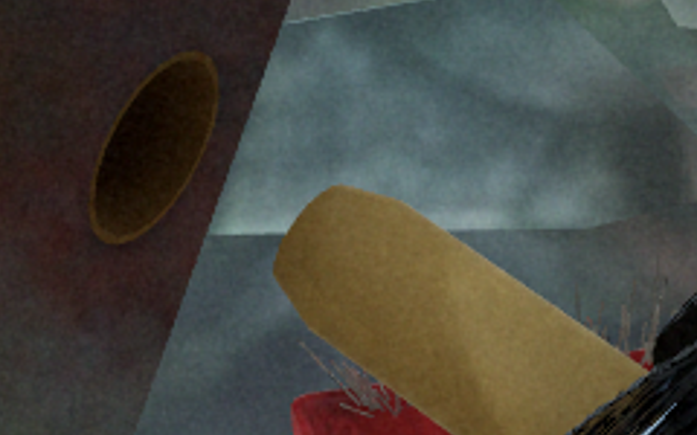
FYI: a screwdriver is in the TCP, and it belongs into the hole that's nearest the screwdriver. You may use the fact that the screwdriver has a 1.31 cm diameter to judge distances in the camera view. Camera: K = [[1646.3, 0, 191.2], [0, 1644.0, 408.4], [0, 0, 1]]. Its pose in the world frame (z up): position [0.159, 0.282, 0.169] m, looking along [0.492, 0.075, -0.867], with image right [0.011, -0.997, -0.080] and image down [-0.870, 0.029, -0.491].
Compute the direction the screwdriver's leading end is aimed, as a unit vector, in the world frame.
[0.68, 0.74, 0.02]
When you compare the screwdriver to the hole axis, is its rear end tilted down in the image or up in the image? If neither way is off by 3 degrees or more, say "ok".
down
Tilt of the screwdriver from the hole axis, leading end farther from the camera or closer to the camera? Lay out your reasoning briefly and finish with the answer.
Leading end at (312, 234)
20 mm back along its center line: (502, 369)
If it were straight, that would be at (519, 347)
The difference has a component of 2.0 px closer to the camera
At about 2.62 px/mm, that's 2.0 / 2.62 = 0.8 mm
Its rear end leans asin(0.8 / 20) = 2° that way, so its leading end points farther from the camera
So: farther
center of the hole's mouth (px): (156, 149)
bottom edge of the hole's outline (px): (109, 237)
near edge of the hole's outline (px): (115, 127)
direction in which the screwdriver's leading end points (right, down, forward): [-0.73, -0.58, 0.37]
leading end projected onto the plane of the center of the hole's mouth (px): (154, 148)
